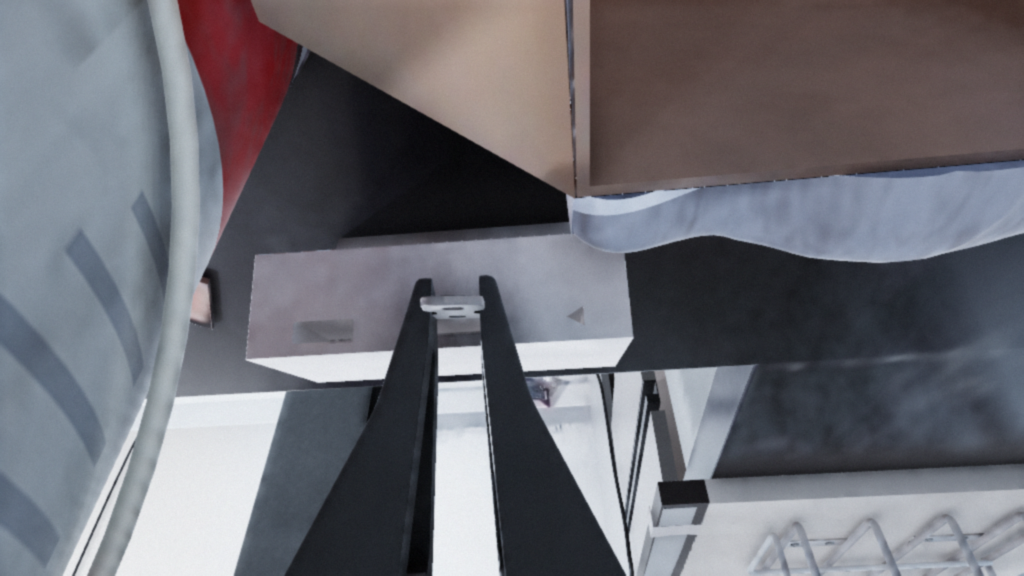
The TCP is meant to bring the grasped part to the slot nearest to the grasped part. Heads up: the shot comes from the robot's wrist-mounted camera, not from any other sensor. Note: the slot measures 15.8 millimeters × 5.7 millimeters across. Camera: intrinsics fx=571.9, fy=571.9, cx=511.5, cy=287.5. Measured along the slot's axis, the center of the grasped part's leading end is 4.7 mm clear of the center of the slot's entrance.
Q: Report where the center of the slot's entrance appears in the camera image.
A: (448, 323)
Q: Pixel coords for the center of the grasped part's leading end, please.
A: (458, 315)
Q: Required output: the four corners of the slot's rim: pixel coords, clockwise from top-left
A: (417, 314), (479, 310), (480, 332), (417, 336)
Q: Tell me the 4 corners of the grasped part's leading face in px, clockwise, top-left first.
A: (437, 311), (479, 310), (480, 318), (437, 319)
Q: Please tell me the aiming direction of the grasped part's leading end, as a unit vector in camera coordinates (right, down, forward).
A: [-0.06, 0.11, 0.99]
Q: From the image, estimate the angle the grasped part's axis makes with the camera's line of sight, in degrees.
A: 4.3°
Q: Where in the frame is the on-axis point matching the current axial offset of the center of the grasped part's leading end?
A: (445, 319)
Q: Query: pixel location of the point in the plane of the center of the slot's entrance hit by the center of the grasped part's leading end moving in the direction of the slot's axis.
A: (461, 319)
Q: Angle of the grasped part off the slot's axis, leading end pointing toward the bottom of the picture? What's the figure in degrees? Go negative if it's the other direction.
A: -9.8
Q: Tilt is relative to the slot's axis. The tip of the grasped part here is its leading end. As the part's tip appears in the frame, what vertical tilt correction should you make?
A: Tip tilted down
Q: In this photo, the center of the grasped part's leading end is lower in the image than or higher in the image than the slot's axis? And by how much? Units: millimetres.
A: Higher, 1.0 mm
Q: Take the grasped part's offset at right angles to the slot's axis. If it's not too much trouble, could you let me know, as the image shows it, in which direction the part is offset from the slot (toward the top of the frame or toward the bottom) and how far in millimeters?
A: Toward the top of the frame, 1.0 mm
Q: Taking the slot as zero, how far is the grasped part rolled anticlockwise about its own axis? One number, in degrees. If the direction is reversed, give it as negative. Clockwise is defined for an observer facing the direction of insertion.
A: -0.9
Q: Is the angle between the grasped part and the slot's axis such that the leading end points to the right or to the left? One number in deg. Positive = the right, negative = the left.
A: -7.7
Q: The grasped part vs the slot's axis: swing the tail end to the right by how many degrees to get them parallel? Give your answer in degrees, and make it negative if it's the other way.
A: -7.7
